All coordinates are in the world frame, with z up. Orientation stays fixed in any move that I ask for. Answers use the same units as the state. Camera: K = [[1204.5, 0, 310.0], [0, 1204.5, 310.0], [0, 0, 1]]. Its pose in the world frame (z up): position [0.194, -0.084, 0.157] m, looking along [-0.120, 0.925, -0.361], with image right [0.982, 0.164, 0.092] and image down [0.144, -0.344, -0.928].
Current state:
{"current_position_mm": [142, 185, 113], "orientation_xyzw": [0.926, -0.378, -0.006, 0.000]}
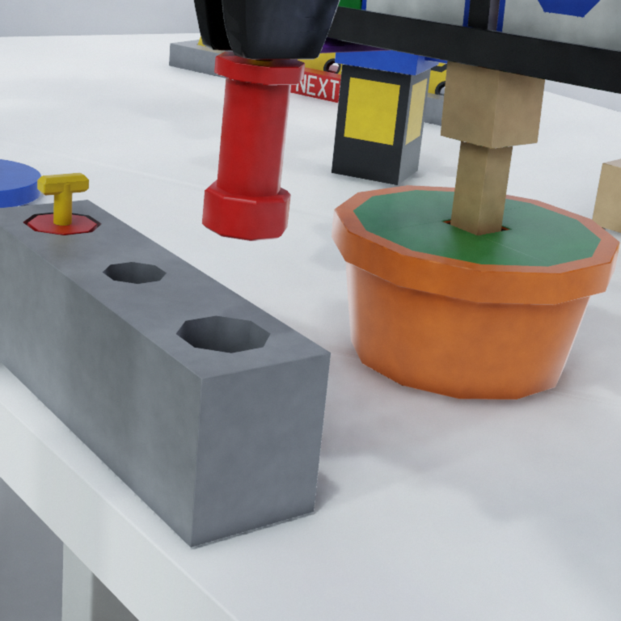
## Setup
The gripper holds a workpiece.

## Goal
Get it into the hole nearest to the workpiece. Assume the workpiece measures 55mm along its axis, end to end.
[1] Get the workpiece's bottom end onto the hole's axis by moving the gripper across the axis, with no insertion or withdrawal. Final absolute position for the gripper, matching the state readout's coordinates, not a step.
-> [139, 183, 113]

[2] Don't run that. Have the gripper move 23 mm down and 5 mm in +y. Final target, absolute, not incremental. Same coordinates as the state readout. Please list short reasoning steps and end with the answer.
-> Now at [142, 185, 113]
Move by [0, 5, -23]
x: 142 + 0 = 142
y: 185 + 5 = 190
z: 113 - 23 = 90
=> [142, 190, 90]

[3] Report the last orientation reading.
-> [0.926, -0.378, -0.006, 0.000]
